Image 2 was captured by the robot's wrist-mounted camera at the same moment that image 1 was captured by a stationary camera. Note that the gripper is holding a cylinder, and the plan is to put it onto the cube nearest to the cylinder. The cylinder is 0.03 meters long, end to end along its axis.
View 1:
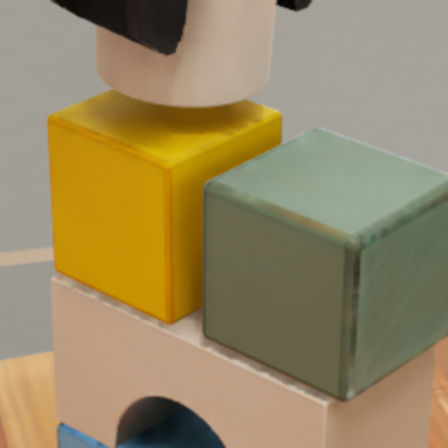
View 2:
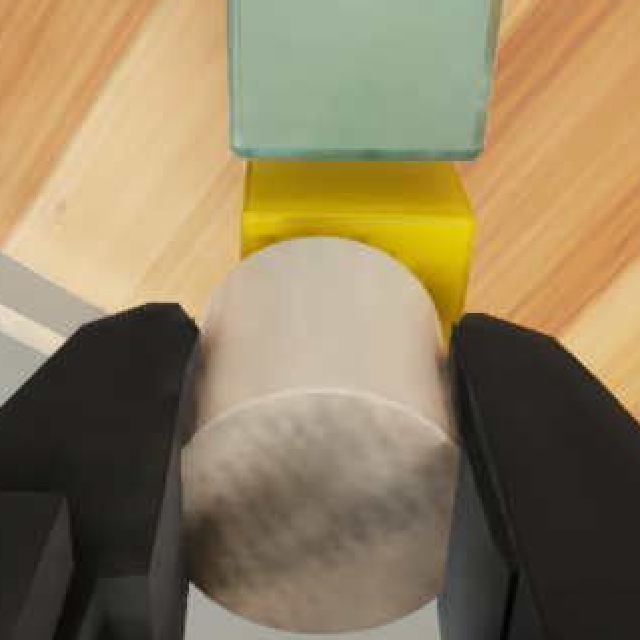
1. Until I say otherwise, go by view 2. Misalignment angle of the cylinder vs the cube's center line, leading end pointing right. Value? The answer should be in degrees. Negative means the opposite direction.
+0.9
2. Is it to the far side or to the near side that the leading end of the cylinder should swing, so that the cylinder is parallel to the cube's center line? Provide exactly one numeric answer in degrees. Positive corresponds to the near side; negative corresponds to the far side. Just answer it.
+3.7
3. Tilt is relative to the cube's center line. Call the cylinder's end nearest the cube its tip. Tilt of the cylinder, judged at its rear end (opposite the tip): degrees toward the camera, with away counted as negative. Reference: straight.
3.7°
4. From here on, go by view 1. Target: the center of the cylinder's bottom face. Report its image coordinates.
(182, 71)
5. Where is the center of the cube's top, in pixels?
(165, 111)
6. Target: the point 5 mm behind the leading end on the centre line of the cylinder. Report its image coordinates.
(184, 43)
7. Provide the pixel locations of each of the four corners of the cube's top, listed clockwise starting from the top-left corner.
(43, 112), (163, 65), (286, 110), (167, 162)
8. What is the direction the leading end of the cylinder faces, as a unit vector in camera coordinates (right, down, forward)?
[-0.08, 0.85, 0.52]
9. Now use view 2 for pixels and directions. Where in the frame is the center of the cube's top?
(352, 318)
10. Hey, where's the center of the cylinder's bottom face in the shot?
(319, 344)
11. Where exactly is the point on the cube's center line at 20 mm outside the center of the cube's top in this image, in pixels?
(362, 424)
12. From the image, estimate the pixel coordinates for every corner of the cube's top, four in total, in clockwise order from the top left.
(237, 213), (481, 219), (452, 409), (237, 404)
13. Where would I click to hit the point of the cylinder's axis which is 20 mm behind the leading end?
(320, 452)
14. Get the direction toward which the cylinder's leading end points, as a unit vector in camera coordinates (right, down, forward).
[0.01, -0.46, 0.89]
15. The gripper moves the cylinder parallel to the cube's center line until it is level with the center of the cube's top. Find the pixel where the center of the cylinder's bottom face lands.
(318, 317)
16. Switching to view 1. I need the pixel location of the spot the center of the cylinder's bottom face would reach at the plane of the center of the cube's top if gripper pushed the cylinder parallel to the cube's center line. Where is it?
(182, 103)
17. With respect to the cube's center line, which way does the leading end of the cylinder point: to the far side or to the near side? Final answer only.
far side
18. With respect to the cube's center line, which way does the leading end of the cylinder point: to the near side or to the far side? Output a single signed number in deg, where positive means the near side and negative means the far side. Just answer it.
-1.6
